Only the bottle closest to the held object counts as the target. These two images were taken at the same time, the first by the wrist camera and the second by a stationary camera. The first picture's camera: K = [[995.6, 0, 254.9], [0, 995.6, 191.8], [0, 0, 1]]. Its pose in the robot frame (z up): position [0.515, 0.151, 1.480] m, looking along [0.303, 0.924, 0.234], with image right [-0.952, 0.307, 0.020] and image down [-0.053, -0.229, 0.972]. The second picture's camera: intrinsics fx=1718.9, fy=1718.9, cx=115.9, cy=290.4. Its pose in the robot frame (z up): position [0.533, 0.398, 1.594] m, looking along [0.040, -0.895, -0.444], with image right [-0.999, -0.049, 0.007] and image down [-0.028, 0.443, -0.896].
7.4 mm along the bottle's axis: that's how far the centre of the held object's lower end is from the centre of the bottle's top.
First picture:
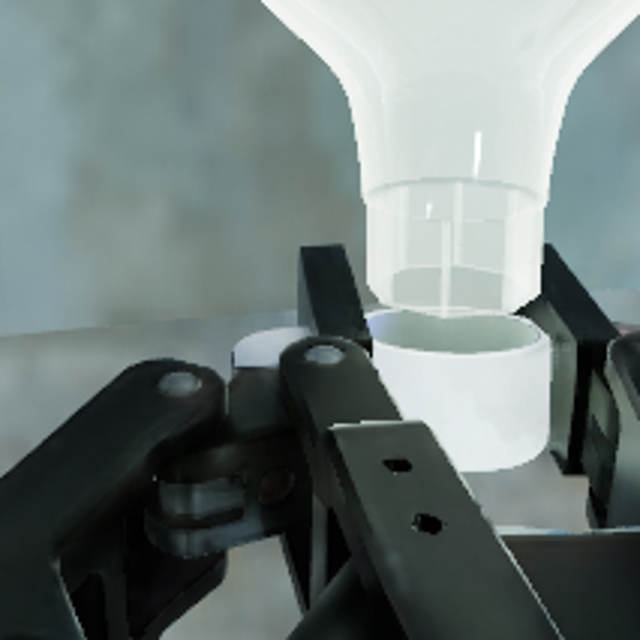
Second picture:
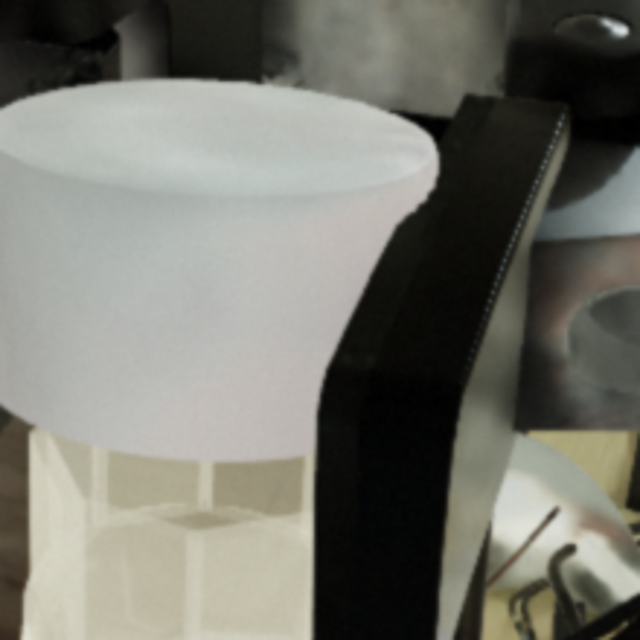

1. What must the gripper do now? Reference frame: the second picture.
Swing the held object's rear end 7° toward the viewer, pivoting on its leading end. Move the held object 2.2 mm away from the viewer. Then guide it straight on.
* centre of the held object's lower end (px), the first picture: (447, 329)
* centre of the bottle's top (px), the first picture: (451, 288)
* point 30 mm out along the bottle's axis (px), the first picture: (446, 471)
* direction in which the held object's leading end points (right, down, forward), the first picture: [-0.01, -0.99, -0.12]
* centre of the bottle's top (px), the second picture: (203, 442)
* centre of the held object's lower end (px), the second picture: (197, 367)
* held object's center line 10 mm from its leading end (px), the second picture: (205, 227)
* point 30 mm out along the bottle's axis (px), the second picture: (217, 39)
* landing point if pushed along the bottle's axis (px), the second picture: (194, 459)
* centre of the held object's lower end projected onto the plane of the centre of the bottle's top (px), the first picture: (448, 283)
